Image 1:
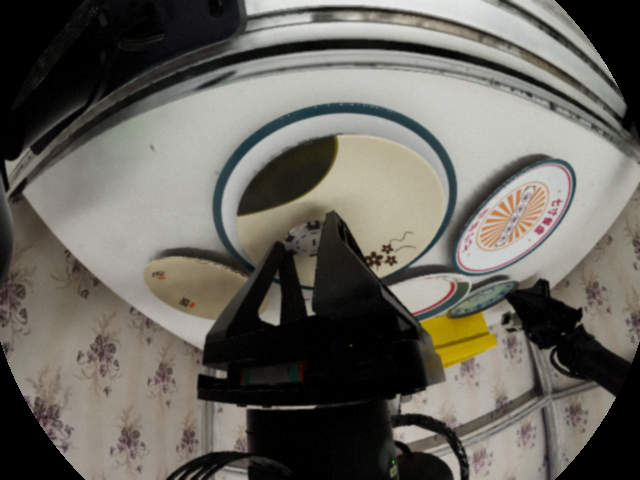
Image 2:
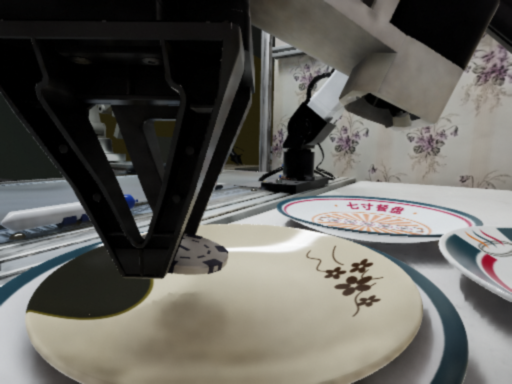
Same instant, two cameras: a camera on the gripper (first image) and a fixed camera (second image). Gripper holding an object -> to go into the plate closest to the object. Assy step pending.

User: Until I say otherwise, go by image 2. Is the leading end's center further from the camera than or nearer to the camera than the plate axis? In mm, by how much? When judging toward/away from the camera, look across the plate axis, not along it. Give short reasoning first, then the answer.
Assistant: Image 2: leading end at (181, 254), plate at (233, 263)
Image 1: leading end at (313, 238), plate at (345, 235)
Let g be the gap along the axis, d the offset away from image 2's camera, and s the offset to the right in image 2
s ≈ -22.7 mm
In image 2 it looks 4.0 mm out along the axis: 0.93 g + 0.37 d + 0.03 s = 4.0
In image 1 it looks -21.1 mm across the axis (right is positive): 0.84 d + 0.54 s = -21.1
Solving: g = 9.2 mm, d = -10.5 mm
=> 10.5 mm nearer
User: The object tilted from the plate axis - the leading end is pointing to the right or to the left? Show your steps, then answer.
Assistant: Leading end at (181, 254)
10 mm back along its center line: (185, 231)
If it were straight, that would be at (180, 231)
The difference has a component of 4.6 px to the right
At about 2.49 px/mm, that's 4.6 / 2.49 = 1.8 mm
Its tail end leans asin(1.8 / 10) = 10° that way, so its leading end points to the left
=> Left
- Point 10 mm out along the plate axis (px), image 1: (347, 245)
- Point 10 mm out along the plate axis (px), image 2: (233, 243)
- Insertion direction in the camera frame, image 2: [-0.02, 0.99, 0.14]
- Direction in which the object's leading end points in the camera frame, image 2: [-0.20, 0.97, 0.13]
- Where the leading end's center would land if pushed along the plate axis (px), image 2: (181, 275)
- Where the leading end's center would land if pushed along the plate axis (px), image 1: (312, 228)
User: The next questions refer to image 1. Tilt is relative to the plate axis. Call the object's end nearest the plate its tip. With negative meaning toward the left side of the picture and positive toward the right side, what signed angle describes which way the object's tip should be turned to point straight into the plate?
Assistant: +6°
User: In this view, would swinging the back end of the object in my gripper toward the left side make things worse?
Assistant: No
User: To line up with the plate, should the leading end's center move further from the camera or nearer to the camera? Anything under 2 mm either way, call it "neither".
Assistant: Further
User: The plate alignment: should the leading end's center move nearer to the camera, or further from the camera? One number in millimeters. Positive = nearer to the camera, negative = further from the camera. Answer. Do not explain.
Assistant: -11.5
